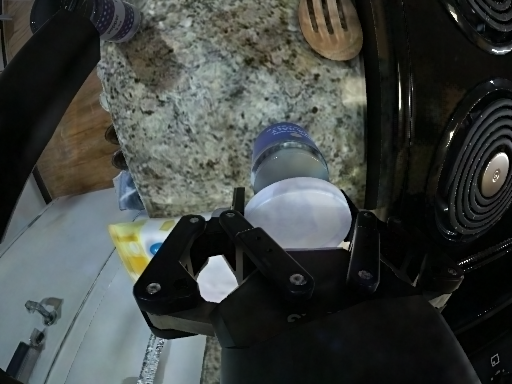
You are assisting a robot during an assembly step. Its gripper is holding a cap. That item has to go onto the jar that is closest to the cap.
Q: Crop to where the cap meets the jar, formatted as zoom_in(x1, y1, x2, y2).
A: zoom_in(190, 80, 390, 280)
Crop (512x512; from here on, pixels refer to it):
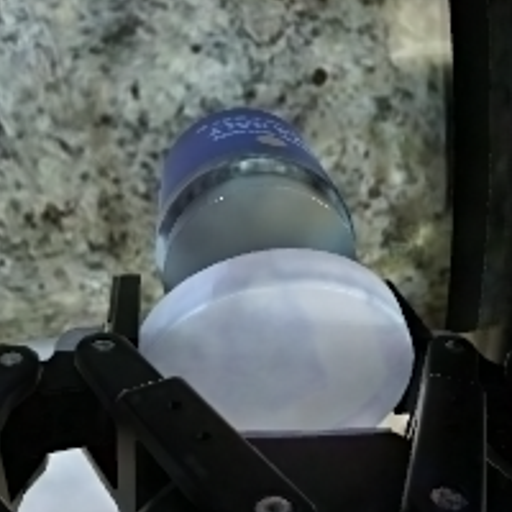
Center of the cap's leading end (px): (270, 359)
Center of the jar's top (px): (262, 278)
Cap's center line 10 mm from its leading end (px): (276, 390)
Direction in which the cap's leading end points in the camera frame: [-0.02, -0.63, 0.77]
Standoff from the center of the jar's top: 39 mm
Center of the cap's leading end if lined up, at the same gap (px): (281, 356)
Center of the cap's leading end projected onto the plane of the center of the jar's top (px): (252, 280)
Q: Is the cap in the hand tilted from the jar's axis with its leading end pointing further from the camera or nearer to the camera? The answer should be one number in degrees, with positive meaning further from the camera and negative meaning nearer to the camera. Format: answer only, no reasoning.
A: -10
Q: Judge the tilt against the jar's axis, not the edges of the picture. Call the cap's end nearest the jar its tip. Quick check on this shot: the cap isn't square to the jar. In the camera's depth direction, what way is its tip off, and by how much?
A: Toward the camera, 10°
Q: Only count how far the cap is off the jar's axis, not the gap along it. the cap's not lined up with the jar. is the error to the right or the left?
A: to the left
